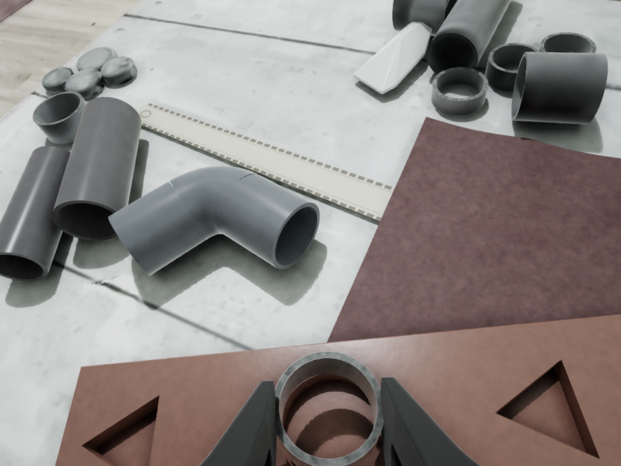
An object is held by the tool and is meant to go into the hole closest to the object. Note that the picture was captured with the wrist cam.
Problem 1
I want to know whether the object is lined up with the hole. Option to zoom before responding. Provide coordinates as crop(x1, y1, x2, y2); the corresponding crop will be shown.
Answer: crop(190, 256, 400, 466)
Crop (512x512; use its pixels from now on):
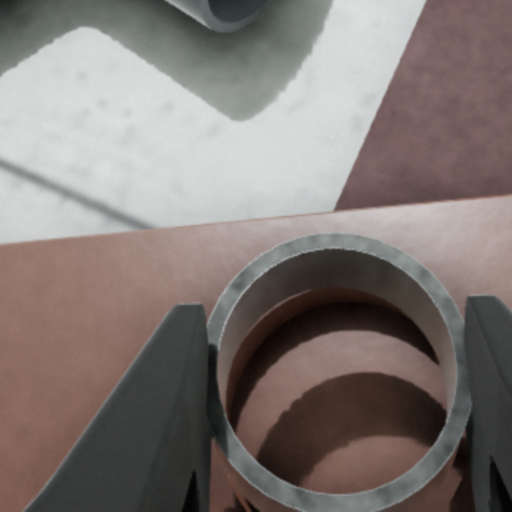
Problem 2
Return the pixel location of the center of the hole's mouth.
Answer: [343, 414]
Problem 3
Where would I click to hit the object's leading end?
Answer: [336, 395]
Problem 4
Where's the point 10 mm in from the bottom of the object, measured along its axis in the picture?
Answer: [336, 365]
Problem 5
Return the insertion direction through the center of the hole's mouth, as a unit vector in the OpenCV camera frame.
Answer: [0.14, 0.57, 0.81]
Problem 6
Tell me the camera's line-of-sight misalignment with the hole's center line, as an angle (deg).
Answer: 12
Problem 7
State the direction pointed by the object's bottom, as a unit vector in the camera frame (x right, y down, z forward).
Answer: [0.03, 0.63, 0.77]
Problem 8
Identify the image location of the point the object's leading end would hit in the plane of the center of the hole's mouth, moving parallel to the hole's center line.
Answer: [344, 412]
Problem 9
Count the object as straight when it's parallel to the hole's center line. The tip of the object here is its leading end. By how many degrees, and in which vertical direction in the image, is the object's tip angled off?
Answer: 4° down
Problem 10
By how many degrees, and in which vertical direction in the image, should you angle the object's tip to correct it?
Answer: 4° up
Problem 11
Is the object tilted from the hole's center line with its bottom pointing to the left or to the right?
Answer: left
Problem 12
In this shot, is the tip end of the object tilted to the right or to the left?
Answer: It's tilted to the left.
